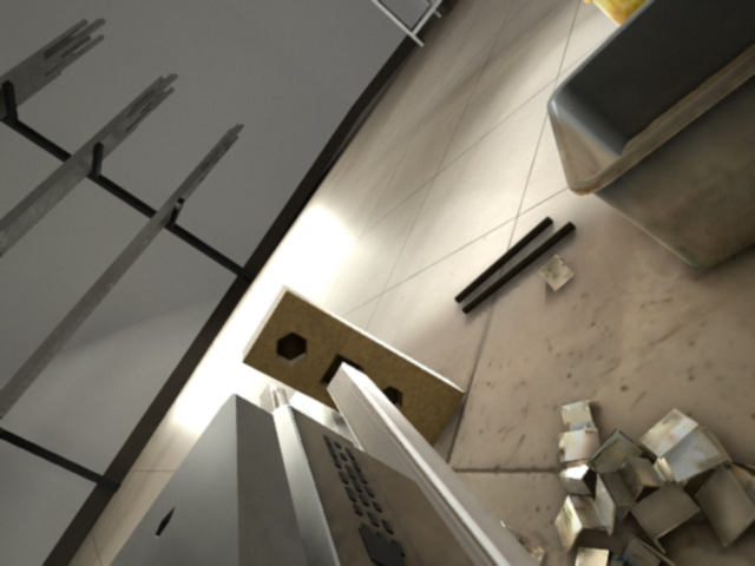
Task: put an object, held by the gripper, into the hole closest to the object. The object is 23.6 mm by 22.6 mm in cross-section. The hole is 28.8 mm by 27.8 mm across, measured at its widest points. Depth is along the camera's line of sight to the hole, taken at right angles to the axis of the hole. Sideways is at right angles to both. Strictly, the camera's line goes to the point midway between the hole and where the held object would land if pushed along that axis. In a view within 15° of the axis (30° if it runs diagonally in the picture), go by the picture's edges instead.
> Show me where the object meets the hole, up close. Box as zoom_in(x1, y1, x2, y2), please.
zoom_in(290, 300, 410, 420)
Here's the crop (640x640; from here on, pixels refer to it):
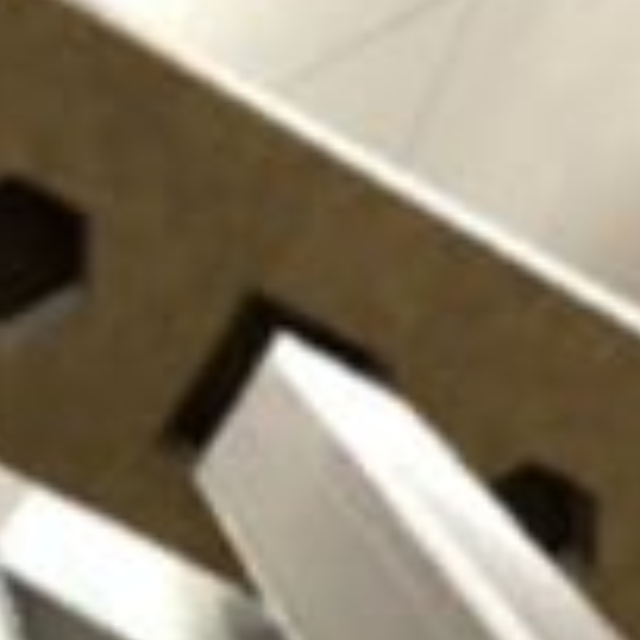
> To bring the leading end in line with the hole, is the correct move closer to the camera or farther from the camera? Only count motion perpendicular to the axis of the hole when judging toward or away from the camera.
Farther
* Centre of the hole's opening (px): (277, 406)
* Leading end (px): (302, 440)
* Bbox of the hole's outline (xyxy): [152, 285, 399, 526]
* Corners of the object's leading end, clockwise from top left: (280, 331), (410, 406), (323, 547), (192, 475)
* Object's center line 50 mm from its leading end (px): (388, 556)
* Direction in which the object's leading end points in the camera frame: [-0.27, -0.09, 0.96]
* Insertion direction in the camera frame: [-0.26, -0.12, 0.96]
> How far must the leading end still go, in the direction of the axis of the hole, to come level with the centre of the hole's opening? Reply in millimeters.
Hard to tell from this far: about 4 to 45 mm. A closer look would settle it.
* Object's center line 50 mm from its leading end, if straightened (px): (381, 569)
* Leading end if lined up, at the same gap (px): (318, 475)
